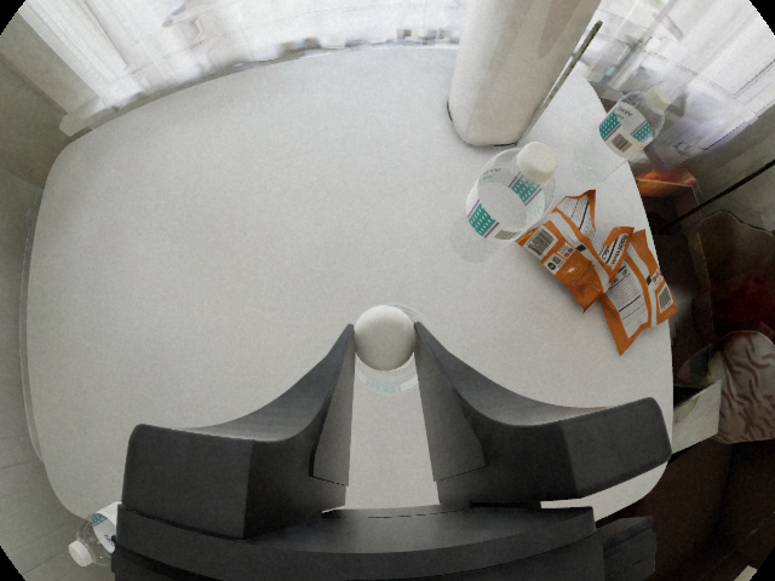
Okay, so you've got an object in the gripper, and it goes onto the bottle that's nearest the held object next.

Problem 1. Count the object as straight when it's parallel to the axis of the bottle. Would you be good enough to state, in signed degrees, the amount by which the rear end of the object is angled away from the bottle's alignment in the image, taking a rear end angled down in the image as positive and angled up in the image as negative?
+16°
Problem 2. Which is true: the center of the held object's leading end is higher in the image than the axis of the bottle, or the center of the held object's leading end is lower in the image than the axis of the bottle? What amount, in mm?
7.4 mm higher
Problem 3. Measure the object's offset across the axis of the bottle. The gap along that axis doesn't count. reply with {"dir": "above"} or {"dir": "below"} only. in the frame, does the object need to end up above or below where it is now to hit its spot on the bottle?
{"dir": "below"}
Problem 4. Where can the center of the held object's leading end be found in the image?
(384, 335)
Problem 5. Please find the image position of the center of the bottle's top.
(394, 349)
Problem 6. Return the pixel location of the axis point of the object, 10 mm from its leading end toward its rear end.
(384, 341)
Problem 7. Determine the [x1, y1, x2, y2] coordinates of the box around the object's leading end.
[353, 305, 414, 363]
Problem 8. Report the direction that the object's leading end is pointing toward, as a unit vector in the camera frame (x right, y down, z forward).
[-0.05, -0.12, 0.99]
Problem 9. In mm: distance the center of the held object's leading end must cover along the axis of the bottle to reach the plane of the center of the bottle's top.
Hard to tell when looking along the axis: about 16 to 34 mm. A side view would help.
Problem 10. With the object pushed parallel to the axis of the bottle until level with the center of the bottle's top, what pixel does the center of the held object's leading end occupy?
(384, 336)
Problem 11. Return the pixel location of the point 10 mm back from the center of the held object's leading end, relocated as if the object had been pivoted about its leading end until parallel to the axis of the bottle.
(384, 334)
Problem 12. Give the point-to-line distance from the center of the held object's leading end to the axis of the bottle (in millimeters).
9.1
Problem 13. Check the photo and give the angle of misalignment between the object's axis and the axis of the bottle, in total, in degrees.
16
